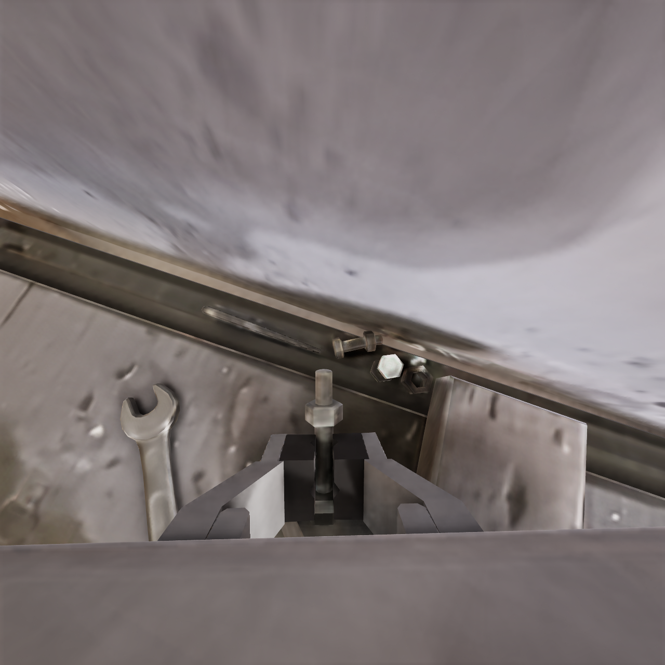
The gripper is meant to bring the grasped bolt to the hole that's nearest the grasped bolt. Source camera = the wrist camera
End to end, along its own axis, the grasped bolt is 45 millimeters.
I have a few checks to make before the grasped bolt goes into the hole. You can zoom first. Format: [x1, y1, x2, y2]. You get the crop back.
[230, 360, 420, 550]
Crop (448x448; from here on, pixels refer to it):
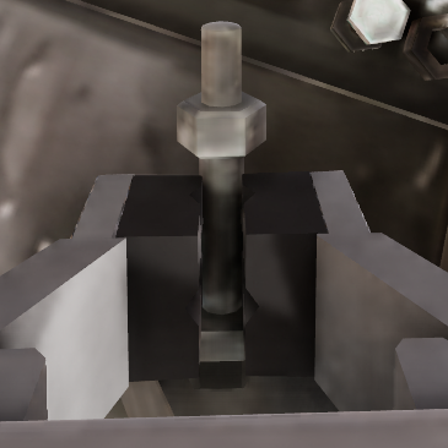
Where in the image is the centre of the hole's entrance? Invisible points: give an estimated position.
(219, 349)
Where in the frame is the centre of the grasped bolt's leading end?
(221, 336)
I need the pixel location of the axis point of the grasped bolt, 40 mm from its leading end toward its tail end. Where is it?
(221, 56)
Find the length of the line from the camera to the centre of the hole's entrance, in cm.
10.2 cm
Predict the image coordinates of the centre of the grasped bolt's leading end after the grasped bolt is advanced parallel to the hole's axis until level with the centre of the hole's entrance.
(221, 351)
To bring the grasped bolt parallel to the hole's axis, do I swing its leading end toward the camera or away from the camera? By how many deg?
away, 11°
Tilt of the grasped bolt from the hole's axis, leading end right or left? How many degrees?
0°
